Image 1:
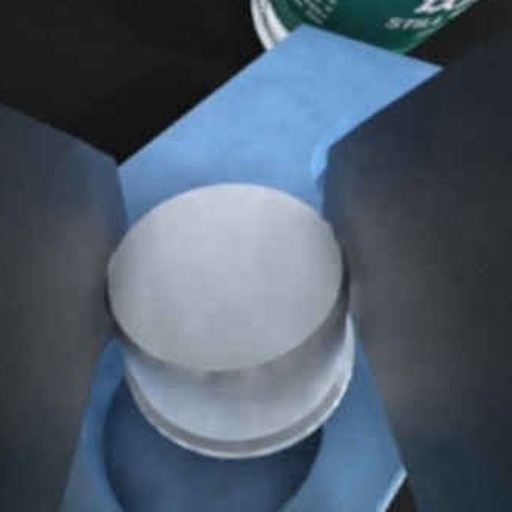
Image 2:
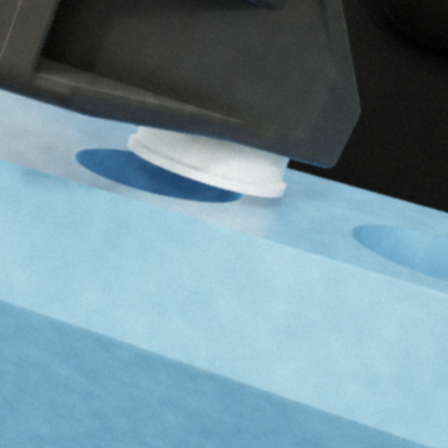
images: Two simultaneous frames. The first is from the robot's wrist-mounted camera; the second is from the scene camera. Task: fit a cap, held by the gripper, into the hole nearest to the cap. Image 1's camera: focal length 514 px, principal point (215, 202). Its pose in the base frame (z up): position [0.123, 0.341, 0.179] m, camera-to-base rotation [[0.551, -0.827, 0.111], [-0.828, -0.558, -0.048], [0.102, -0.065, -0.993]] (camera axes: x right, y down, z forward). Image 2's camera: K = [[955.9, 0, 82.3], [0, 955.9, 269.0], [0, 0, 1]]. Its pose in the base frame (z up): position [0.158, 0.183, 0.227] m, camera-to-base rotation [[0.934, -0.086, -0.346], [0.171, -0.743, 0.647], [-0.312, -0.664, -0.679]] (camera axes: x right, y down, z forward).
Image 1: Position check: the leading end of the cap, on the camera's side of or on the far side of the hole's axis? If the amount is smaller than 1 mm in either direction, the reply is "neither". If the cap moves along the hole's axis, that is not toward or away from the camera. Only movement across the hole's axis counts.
Far side
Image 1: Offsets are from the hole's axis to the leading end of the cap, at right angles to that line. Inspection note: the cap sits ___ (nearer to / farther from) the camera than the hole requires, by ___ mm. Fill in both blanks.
Farther from, 4.8 mm
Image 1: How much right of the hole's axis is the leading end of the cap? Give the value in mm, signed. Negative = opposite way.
7.2
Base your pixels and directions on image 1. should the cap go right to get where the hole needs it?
no
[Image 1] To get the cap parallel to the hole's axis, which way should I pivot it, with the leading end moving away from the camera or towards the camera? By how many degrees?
4° away
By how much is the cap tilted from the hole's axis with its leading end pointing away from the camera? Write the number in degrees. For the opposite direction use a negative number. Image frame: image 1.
-4
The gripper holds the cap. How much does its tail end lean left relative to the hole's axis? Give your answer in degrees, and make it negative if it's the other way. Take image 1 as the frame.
-1
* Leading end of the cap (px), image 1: (236, 339)
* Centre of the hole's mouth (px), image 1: (200, 397)
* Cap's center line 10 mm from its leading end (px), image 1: (229, 298)
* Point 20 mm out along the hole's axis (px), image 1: (173, 330)
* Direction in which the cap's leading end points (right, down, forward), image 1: [0.13, 0.71, 0.69]
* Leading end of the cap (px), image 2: (205, 168)
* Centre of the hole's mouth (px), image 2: (158, 174)
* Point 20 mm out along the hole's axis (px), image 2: (183, 75)
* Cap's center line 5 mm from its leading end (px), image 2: (213, 144)
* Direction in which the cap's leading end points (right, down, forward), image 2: [-0.28, 0.91, 0.30]
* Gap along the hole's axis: 3.7 mm
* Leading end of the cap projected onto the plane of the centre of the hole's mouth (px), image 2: (200, 185)
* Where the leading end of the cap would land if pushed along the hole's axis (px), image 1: (239, 350)
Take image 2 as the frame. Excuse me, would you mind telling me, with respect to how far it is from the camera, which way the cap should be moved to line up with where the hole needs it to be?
Farther from the camera
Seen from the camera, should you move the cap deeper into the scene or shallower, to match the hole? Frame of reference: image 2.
Deeper
